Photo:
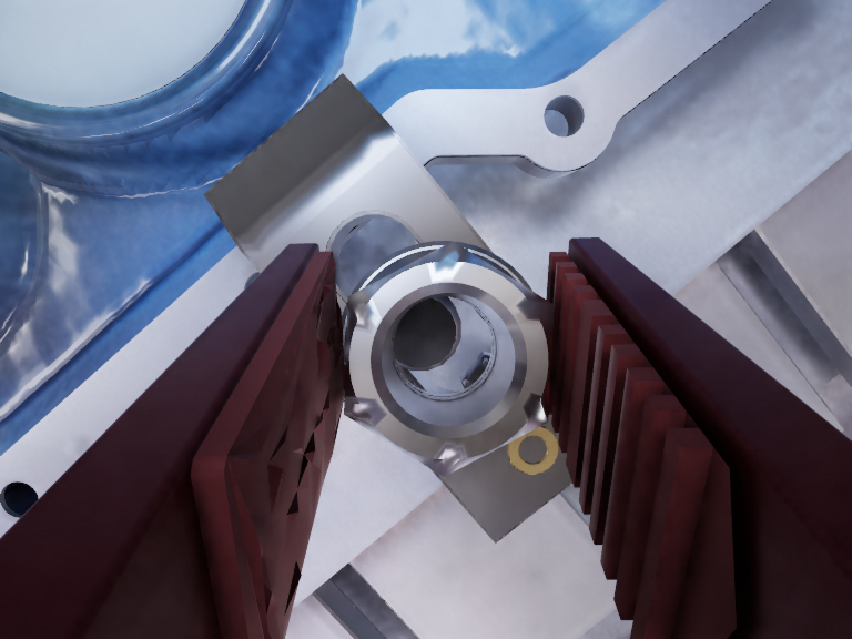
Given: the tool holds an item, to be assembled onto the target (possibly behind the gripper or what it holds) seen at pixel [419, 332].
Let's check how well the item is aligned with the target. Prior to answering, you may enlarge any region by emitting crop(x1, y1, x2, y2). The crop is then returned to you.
crop(300, 140, 660, 500)
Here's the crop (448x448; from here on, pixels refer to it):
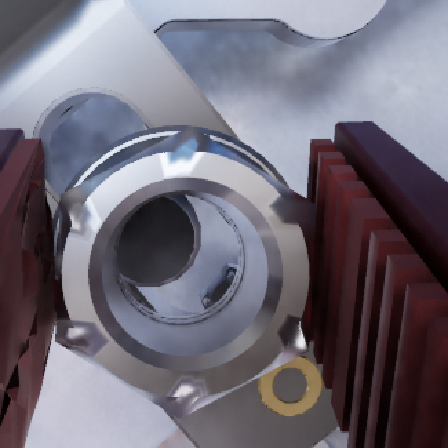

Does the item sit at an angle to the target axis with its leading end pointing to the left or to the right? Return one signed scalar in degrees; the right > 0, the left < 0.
1.4

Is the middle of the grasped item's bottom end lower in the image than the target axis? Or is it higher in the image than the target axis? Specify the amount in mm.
0.7 mm lower

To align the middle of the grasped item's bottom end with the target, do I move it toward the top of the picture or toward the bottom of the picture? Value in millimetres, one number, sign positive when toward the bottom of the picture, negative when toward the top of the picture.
-0.7

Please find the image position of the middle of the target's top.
(149, 239)

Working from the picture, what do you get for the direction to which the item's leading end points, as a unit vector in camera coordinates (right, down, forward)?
[0.00, -0.02, 1.00]

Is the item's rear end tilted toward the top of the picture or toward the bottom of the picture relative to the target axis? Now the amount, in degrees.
5.8° up

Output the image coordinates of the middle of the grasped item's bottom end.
(177, 255)

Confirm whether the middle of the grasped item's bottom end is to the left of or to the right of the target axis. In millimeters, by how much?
3.5 mm right

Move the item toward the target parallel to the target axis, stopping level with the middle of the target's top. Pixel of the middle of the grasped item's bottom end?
(174, 244)

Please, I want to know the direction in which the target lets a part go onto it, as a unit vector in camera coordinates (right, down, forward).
[-0.02, -0.12, 0.99]

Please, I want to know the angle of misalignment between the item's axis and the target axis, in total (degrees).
5.9
